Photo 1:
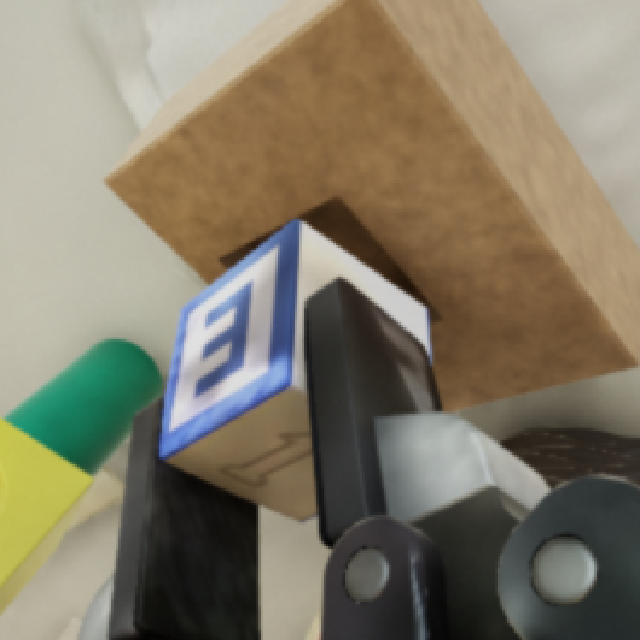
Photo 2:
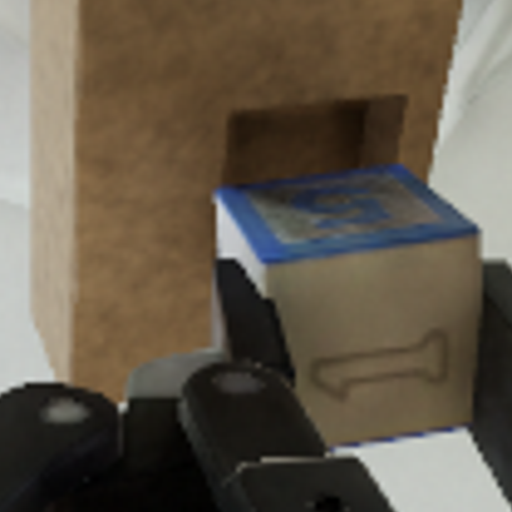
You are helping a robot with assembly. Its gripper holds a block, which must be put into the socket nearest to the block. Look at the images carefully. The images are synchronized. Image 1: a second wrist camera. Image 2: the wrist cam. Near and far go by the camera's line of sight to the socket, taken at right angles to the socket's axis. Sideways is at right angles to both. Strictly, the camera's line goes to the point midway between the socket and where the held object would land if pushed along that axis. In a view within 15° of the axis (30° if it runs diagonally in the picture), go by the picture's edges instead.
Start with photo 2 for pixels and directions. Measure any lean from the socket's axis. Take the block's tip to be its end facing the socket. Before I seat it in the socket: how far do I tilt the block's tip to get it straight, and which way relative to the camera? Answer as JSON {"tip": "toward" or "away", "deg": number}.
{"tip": "toward", "deg": 16}

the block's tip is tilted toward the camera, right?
no

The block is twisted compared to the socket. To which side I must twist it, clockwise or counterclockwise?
Clockwise

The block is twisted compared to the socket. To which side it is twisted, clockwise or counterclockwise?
Counterclockwise

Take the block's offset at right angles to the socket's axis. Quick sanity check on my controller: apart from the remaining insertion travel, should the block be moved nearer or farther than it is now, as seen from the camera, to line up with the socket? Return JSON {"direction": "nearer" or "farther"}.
{"direction": "nearer"}

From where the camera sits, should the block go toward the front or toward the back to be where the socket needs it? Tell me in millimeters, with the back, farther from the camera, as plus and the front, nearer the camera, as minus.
-2.0 mm

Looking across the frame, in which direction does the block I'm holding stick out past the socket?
To the left.

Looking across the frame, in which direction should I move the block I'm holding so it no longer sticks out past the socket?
To the right.

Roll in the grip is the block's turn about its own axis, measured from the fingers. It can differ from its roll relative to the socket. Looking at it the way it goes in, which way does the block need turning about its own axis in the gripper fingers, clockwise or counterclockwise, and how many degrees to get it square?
6° clockwise
